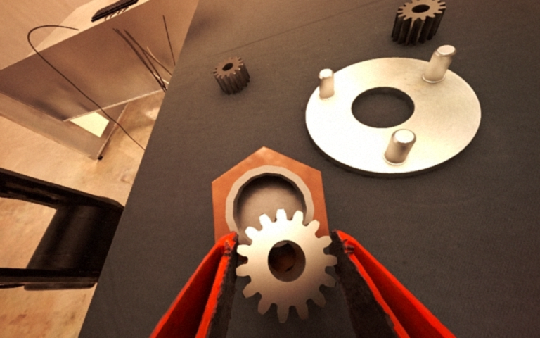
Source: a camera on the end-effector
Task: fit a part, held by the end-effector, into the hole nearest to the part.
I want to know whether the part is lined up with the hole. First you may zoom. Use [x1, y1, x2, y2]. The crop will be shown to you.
[150, 98, 390, 338]
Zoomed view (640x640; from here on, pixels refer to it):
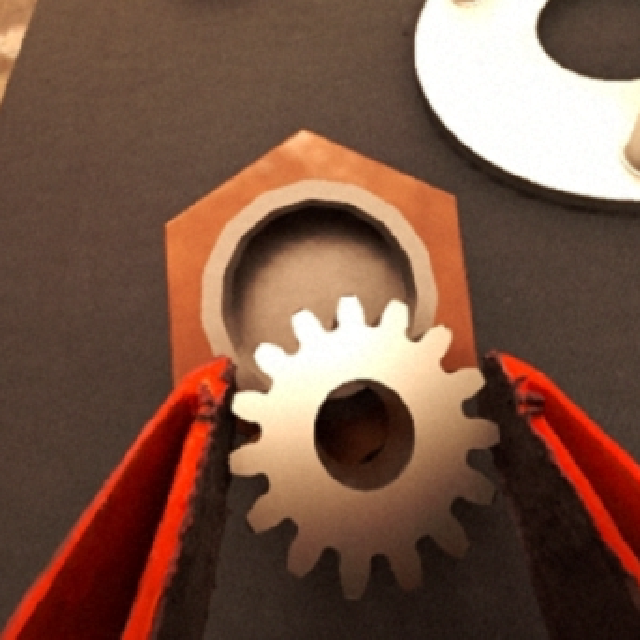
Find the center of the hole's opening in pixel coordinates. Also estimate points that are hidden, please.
x=319, y=296
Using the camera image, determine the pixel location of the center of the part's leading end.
x=351, y=422
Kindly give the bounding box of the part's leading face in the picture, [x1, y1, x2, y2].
[246, 314, 458, 547]
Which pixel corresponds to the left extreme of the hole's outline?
x=220, y=297
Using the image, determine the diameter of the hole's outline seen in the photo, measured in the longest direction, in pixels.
200
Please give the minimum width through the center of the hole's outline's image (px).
195
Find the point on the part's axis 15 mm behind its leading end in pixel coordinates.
x=358, y=428
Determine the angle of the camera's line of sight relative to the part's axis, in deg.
5
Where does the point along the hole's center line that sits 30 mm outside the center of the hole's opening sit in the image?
x=321, y=308
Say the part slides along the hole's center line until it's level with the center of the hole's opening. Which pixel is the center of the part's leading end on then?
x=349, y=412
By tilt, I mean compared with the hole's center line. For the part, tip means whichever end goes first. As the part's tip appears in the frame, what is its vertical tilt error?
Tip tilted down
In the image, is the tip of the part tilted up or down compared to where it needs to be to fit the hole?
down
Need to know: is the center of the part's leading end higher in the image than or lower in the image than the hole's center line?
Lower
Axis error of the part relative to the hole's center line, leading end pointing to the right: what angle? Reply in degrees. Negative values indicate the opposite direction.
0
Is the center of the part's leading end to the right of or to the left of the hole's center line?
Right
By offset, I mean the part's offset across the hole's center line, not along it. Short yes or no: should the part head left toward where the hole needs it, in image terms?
Yes
